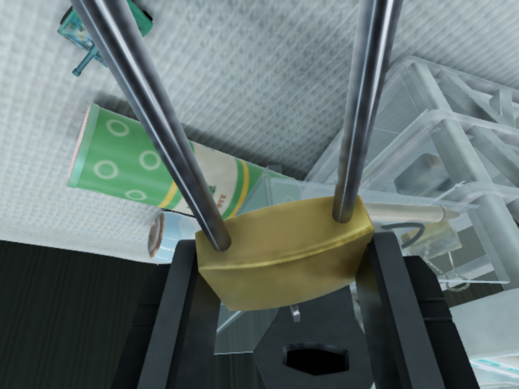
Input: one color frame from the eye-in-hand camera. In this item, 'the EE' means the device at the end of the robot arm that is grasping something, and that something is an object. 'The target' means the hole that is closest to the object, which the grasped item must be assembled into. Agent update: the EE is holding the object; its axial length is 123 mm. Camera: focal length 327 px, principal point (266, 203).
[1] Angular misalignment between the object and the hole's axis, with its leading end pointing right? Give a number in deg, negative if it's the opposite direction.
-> -1
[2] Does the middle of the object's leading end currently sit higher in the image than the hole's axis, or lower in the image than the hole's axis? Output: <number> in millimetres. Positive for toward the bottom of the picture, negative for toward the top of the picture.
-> -7.3
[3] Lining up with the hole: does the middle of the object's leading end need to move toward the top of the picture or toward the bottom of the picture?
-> Down
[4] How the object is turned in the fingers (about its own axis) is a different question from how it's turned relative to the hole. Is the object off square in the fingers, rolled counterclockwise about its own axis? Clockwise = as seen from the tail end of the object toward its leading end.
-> Yes
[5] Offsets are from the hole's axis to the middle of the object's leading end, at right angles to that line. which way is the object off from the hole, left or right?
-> left
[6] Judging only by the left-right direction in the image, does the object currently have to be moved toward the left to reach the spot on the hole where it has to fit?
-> No
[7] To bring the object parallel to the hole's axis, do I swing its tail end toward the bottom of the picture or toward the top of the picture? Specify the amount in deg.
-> Down, 1°
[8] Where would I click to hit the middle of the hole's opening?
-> (315, 358)
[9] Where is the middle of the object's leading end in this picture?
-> (292, 301)
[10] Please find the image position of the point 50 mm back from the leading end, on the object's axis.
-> (283, 236)
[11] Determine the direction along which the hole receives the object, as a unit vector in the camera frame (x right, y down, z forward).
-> [0.13, 0.51, 0.85]
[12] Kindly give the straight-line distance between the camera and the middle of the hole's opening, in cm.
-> 22.8 cm
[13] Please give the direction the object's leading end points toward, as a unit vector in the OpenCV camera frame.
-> [0.10, 0.53, 0.84]
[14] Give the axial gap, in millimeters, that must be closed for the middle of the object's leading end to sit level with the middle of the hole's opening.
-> Unclear from nearly end-on: probably 105 to 129 mm. A look from the side would settle it.
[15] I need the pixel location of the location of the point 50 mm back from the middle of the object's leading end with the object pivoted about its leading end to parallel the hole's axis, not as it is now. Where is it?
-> (277, 242)
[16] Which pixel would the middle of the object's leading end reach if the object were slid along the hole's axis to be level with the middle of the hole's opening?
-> (303, 346)
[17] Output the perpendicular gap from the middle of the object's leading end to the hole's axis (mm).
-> 10.3 mm
